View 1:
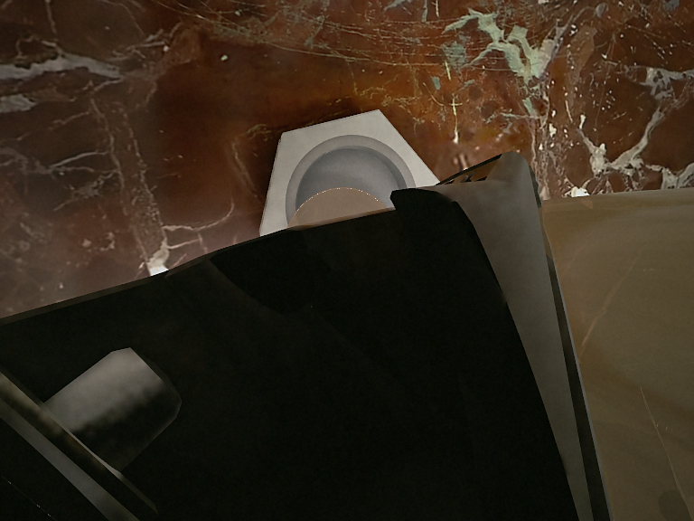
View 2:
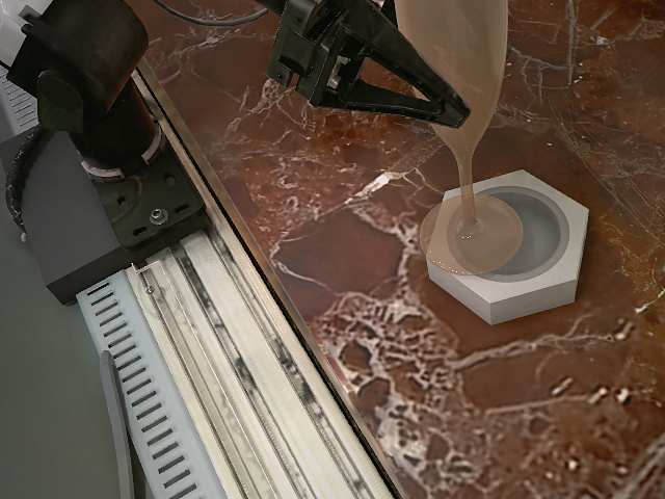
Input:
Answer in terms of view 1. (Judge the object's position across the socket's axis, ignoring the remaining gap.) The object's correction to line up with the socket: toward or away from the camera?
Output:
Away
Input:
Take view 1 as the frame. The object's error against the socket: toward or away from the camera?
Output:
Toward
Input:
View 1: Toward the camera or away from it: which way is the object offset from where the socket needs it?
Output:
Toward
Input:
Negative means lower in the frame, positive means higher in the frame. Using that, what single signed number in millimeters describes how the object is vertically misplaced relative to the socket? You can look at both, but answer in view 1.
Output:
-24.4 mm
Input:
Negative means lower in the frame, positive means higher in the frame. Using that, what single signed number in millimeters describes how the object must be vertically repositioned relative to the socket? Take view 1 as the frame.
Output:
+24.4 mm
